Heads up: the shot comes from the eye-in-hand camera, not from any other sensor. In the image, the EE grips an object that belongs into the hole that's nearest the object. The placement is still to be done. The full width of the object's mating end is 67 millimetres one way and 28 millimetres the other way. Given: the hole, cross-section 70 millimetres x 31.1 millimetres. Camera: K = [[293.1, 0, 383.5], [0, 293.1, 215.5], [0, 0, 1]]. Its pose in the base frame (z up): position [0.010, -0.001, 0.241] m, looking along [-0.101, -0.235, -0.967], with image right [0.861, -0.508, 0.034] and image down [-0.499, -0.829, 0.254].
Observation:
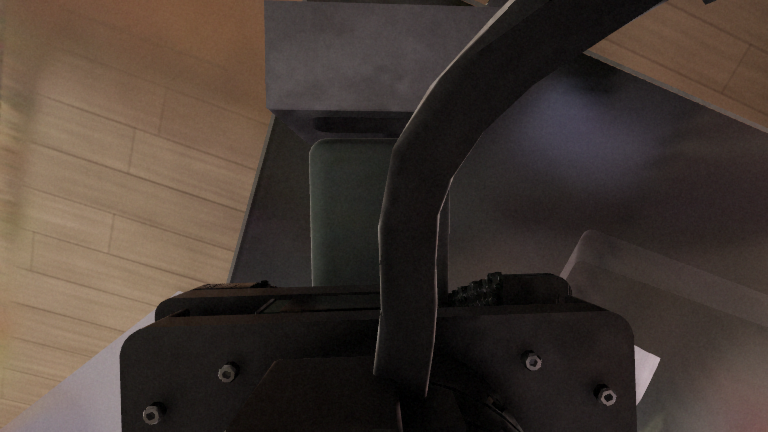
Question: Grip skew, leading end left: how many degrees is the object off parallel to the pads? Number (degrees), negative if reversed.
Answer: -1
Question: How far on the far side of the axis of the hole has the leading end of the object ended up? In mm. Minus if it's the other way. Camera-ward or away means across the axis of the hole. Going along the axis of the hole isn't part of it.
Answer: -2
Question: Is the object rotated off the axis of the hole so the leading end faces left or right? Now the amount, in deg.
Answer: 0°
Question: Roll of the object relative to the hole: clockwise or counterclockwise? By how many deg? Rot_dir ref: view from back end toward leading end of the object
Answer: Counterclockwise, 1°
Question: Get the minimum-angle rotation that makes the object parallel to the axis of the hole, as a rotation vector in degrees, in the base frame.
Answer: [-1, 1, 0]
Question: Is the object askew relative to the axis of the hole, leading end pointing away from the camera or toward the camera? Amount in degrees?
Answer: Toward, 1°
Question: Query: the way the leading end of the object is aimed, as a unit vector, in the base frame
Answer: [0.50, 0.85, -0.18]
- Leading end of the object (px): [380, 140]
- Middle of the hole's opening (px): [382, 126]
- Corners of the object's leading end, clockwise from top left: [315, 136], [443, 136], [435, 143], [323, 143]
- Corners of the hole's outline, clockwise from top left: [303, 116], [460, 118], [444, 134], [317, 132]
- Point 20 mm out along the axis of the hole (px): [381, 166]
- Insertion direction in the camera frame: [0.00, -1.00, -0.06]
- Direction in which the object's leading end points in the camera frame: [0.00, -1.00, -0.08]
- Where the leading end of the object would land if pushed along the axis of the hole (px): [380, 125]
